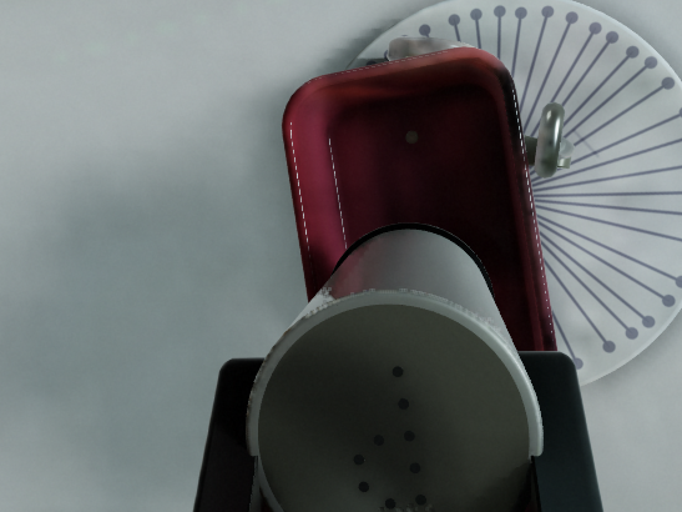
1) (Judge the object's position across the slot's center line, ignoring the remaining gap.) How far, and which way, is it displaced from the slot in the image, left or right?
2.2 mm left

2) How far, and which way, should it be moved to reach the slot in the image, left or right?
2.2 mm right

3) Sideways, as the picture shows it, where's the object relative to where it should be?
Too far left

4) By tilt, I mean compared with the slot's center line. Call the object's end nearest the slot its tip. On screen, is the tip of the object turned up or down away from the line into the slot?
up

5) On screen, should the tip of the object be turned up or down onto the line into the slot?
down

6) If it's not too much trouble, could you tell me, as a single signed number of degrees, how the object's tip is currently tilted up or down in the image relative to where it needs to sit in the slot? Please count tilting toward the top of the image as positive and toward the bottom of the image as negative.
+2°

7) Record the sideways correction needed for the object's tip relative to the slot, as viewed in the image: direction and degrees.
Right, 8°

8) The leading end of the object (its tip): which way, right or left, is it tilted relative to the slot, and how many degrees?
Left, 8°

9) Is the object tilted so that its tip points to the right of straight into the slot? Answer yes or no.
no
